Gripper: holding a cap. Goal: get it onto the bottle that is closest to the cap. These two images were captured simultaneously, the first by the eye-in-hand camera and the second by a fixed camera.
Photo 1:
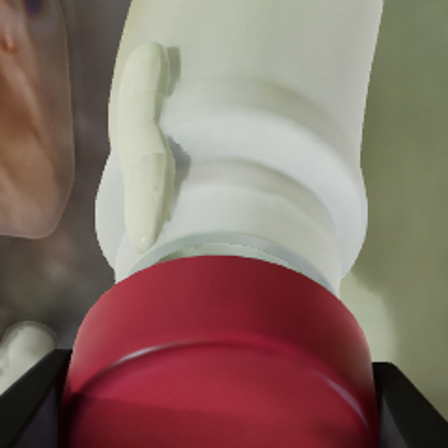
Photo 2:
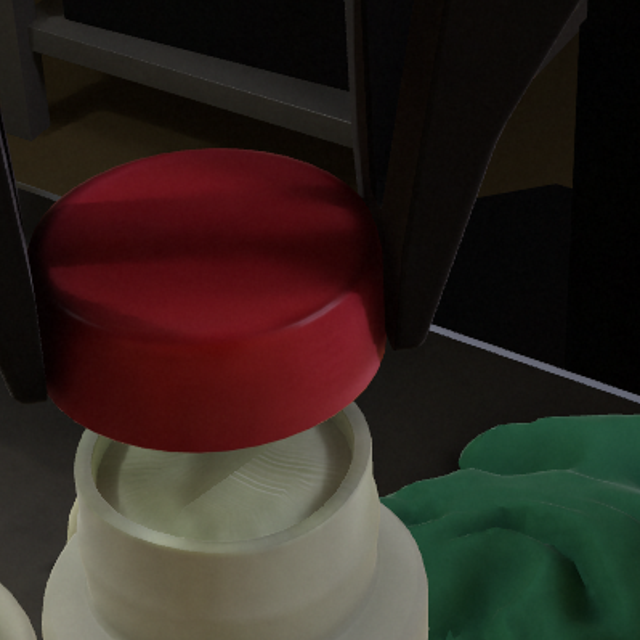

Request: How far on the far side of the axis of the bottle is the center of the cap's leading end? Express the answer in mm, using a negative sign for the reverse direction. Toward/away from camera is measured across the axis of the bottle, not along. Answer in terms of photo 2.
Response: 3.6
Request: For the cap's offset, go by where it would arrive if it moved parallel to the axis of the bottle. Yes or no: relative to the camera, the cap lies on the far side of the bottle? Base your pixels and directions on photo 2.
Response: Yes
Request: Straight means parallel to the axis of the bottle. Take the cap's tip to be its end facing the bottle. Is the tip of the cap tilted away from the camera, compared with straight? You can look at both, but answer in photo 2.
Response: No
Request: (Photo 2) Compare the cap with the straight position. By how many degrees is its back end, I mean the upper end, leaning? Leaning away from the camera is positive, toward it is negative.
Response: +2°
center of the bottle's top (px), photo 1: (221, 321)
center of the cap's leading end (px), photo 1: (221, 370)
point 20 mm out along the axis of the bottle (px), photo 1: (213, 441)
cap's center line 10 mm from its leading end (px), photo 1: (218, 435)
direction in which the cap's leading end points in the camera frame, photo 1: [0.04, -0.49, 0.87]
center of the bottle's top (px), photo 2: (217, 447)
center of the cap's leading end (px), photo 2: (210, 342)
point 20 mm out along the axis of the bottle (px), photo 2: (205, 304)
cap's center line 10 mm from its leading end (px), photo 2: (204, 266)
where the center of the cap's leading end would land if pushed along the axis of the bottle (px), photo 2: (217, 426)
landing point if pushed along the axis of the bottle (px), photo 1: (225, 303)
